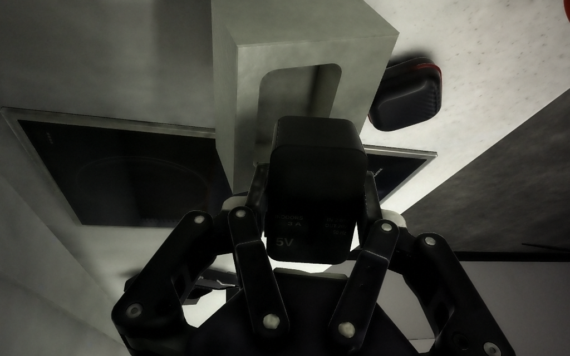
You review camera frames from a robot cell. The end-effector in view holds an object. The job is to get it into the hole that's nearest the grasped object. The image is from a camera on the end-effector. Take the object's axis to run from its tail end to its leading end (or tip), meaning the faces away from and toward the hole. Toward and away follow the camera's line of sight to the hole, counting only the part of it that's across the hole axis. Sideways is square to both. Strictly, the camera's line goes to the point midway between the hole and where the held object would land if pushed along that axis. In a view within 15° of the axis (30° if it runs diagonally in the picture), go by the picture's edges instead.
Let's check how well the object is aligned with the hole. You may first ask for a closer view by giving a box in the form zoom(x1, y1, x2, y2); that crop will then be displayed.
zoom(180, 0, 460, 280)
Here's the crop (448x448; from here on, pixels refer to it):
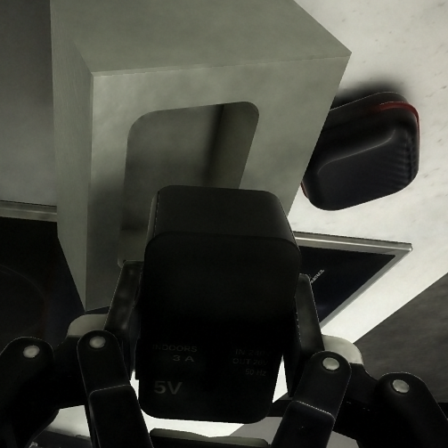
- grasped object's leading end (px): (208, 277)
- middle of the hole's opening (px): (182, 195)
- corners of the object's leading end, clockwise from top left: (152, 182), (286, 191), (256, 357), (144, 350)
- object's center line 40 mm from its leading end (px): (213, 338)
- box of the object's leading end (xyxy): [144, 182, 286, 357]
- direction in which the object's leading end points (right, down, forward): [0.03, -0.51, 0.86]
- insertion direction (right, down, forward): [-0.37, -0.74, 0.57]
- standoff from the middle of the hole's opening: 23.8 mm
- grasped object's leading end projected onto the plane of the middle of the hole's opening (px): (185, 236)

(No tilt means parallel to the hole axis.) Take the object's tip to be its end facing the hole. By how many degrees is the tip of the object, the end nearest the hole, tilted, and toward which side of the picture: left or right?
12° to the right

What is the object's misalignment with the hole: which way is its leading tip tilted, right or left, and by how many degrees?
Right, 12 degrees

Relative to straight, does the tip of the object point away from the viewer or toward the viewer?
away

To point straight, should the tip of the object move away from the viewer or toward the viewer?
toward

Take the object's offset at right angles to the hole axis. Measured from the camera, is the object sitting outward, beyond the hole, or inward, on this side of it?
Outward

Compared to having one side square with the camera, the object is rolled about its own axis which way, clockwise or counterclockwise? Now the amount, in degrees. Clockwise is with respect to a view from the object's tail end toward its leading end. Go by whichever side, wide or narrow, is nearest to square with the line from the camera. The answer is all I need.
clockwise, 9 deg
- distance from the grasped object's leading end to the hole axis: 23.6 mm
